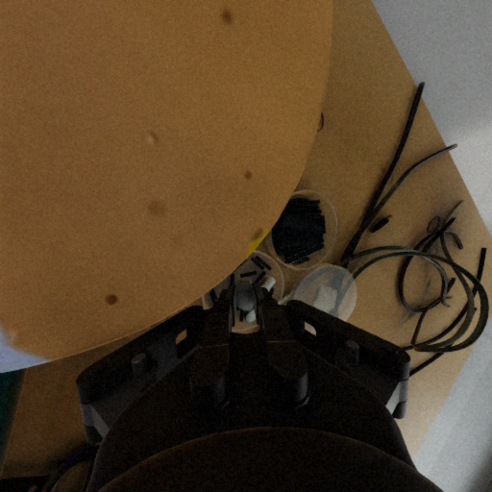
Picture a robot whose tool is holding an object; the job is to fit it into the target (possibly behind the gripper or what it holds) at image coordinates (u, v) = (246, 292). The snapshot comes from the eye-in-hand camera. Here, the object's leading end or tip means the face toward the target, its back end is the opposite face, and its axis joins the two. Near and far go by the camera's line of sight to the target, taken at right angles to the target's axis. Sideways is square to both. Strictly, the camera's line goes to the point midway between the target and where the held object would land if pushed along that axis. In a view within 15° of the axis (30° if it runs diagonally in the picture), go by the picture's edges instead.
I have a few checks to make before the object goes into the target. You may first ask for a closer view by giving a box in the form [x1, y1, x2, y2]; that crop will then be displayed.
[140, 170, 310, 340]
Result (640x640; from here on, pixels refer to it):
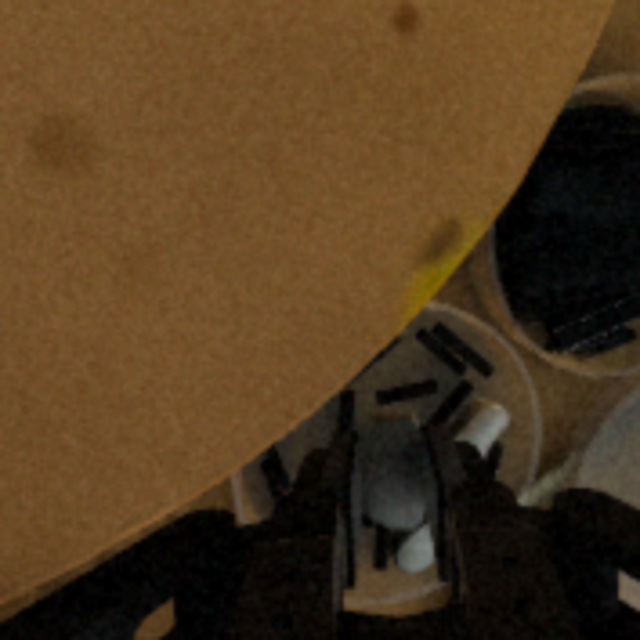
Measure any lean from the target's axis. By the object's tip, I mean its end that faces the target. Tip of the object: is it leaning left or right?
Right.
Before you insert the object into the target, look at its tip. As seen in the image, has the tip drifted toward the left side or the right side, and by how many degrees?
The right side, 11 degrees
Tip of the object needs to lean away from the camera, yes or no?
No
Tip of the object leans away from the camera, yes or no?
Yes
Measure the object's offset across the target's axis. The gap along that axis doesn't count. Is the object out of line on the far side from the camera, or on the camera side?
On the camera side, 3 mm.
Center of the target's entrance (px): (400, 459)
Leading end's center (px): (390, 463)
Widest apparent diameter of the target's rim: 318 px
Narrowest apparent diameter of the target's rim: 271 px
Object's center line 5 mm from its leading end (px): (391, 471)
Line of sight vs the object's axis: 23 degrees
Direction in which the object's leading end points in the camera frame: [-0.03, -0.09, 1.00]
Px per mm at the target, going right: 3.6
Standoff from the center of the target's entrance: 3 mm
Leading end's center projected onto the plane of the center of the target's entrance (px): (387, 458)
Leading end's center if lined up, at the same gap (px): (404, 465)
